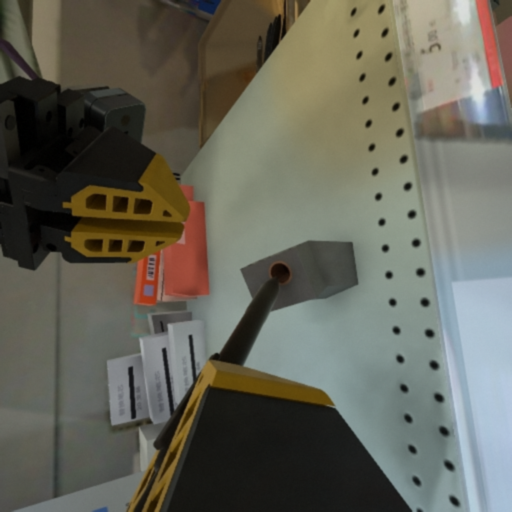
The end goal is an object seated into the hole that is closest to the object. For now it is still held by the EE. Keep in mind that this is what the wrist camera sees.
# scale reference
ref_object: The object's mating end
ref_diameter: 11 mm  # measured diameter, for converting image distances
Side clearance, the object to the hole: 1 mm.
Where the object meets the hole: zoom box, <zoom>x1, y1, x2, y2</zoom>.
<zoom>220, 230, 320, 330</zoom>
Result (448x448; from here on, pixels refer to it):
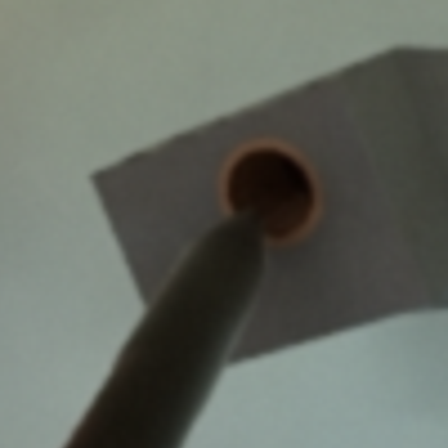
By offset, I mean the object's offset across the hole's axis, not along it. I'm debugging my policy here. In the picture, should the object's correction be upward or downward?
Upward
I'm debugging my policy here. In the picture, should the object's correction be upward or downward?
Upward
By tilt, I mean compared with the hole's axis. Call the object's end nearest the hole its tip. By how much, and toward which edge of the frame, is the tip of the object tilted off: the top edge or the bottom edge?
5° toward the top edge
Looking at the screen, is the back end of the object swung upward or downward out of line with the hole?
downward
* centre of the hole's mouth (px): [269, 193]
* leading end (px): [251, 219]
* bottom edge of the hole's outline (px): [268, 238]
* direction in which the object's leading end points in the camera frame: [0.27, -0.30, 0.91]
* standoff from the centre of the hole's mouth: 2.8 mm
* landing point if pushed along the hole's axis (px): [259, 214]
